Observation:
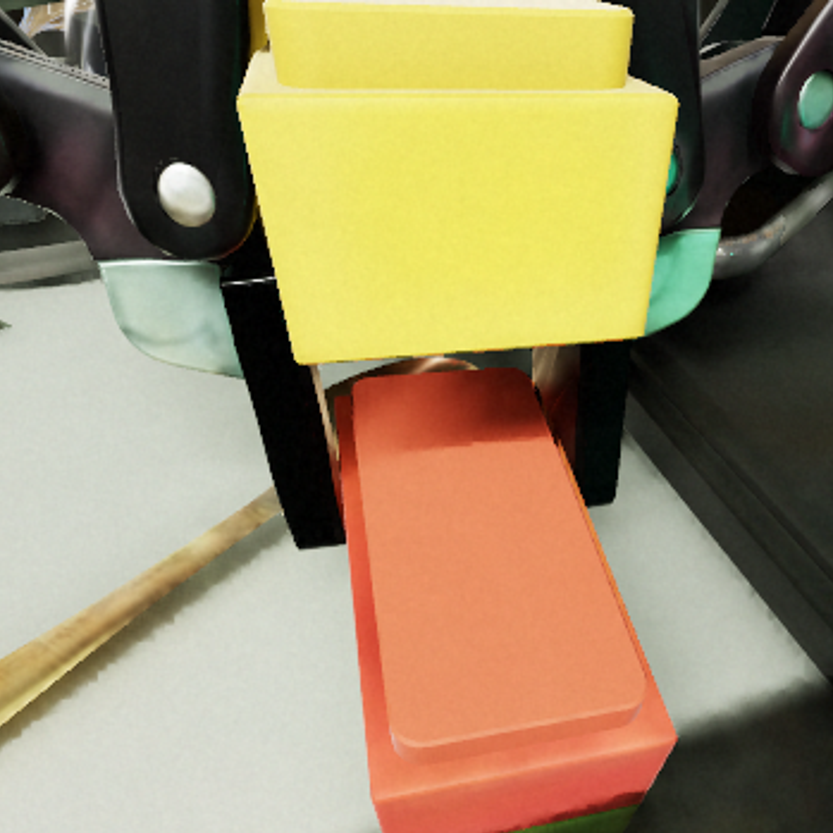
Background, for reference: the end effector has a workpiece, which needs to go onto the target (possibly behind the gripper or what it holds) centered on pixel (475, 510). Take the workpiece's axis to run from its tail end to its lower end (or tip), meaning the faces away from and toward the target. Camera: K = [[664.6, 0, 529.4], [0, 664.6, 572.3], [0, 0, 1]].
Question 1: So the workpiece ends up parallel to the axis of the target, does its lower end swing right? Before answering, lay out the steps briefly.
Lower end at (430, 240)
20 mm back along its center line: (417, 32)
If it were straight, that would be at (422, 38)
The difference has a component of 6.3 px left
At about 9.99 px/mm, that's 6.3 / 9.99 = 0.6 mm
Its tail end leans asin(0.6 / 20) = 2° that way, so its lower end points right
Final answer: No
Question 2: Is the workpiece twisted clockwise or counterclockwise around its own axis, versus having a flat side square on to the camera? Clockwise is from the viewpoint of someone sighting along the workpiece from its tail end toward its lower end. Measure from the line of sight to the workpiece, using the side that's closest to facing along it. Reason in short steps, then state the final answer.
Across its lower end, its midline runs from (295, 246) to (554, 235)
Square to the camera, that would run from (296, 241) to (557, 239)
So it's rolled about 7° counterclockwise
Final answer: Counterclockwise
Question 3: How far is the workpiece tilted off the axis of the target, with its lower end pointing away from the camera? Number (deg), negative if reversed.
-8
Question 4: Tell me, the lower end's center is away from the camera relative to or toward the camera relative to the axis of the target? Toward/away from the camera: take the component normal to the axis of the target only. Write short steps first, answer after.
Lower end at (430, 240), target at (475, 510)
Gap along the axis ≈ 20.1 mm
Pushed straight on, it lands at (435, 378)
Its miss has a component of 130.2 px away from the camera
Scale that way ≈ 4.86 px/mm
Offset = 130.2 / 4.86 = 26.8 mm
Final answer: Away
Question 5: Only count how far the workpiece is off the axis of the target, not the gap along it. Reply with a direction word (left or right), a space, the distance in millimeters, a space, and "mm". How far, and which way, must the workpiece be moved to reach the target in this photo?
right 5.0 mm
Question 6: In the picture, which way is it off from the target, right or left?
left
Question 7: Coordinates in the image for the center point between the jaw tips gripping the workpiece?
(453, 502)
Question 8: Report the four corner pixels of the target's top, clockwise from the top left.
(345, 376), (528, 363), (662, 702), (387, 754)
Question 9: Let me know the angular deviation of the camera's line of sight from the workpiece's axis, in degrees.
73°
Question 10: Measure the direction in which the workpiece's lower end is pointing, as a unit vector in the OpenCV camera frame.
[-0.03, 0.73, 0.69]
